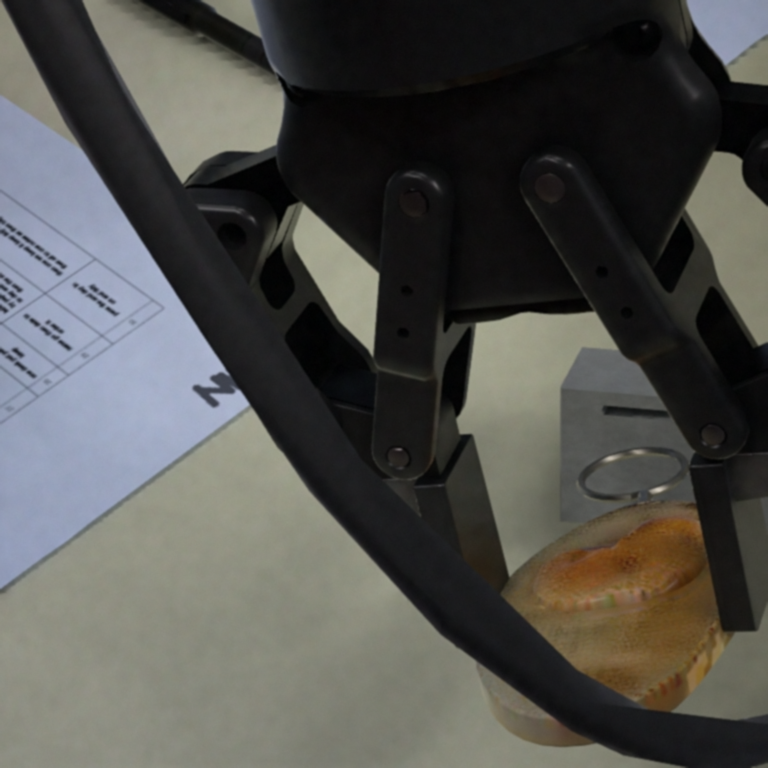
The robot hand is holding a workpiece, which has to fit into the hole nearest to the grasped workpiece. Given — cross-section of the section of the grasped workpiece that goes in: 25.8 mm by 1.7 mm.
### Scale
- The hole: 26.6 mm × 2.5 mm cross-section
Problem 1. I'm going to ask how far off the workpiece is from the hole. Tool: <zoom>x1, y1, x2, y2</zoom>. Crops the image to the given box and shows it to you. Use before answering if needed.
<zoom>428, 360, 768, 700</zoom>
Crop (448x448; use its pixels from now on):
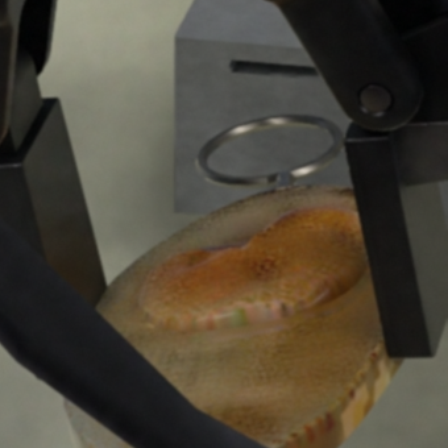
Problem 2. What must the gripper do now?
Turn the workpiece 11° clockwise, as seen from its tail end. Move the workpiece 3.5 mm closer to the camera. Then push it straight in.
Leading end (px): [282, 118]
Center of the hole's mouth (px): [302, 72]
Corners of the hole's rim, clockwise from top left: [228, 59], [376, 72], [376, 85], [228, 72]
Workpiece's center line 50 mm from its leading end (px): [230, 251]
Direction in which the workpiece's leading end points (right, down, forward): [0.26, -0.40, 0.88]
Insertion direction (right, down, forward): [0.27, -0.38, 0.88]
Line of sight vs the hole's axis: 25°
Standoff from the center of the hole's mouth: 13.1 mm
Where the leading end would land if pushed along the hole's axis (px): [295, 88]
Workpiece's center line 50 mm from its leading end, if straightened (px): [227, 244]
